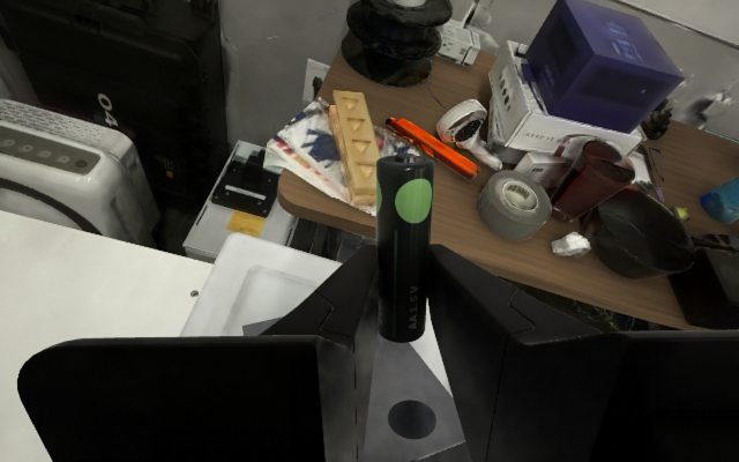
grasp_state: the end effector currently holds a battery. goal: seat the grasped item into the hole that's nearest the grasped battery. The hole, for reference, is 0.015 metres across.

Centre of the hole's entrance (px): [411, 418]
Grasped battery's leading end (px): [400, 329]
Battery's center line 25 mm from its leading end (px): [402, 250]
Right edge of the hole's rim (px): [436, 420]
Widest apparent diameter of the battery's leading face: 49 px
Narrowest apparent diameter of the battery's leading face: 29 px
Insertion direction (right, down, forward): [0.01, 0.93, 0.37]
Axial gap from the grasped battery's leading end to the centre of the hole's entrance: 30 mm
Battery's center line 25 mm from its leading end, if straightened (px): [402, 250]
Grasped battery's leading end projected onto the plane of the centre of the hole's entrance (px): [398, 408]
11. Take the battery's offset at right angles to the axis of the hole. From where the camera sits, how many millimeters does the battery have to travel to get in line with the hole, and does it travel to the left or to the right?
4 mm, to the right
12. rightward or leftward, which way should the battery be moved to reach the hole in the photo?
rightward
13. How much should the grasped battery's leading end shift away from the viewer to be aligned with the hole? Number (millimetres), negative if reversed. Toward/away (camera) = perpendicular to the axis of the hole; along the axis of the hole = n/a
-3
